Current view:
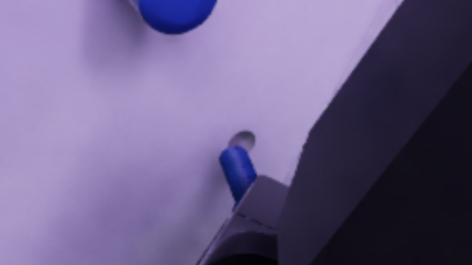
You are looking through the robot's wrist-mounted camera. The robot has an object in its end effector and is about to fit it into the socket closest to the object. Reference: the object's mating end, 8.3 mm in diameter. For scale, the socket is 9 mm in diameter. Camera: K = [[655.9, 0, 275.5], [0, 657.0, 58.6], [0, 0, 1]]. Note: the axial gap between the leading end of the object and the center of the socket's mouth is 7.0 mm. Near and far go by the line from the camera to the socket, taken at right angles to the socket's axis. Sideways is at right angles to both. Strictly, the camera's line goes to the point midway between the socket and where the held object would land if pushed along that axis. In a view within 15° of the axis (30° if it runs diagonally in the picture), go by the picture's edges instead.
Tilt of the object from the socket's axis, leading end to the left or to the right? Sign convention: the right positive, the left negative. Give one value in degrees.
9
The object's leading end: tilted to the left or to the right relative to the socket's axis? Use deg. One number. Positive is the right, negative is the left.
9
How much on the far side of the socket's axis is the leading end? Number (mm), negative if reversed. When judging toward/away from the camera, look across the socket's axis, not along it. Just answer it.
-5
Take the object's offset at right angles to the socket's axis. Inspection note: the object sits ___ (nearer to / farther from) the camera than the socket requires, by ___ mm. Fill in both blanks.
Nearer to, 5 mm
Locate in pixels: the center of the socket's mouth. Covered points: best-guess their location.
(241, 144)
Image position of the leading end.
(233, 156)
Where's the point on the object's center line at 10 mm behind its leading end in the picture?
(243, 180)
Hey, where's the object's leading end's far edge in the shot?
(239, 164)
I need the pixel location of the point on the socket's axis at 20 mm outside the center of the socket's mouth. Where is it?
(273, 184)
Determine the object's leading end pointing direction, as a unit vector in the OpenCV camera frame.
[-0.34, -0.54, 0.77]
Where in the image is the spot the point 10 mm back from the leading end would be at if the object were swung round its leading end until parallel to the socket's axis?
(248, 176)
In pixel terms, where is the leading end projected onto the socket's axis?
(252, 157)
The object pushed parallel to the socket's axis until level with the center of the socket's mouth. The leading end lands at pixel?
(223, 142)
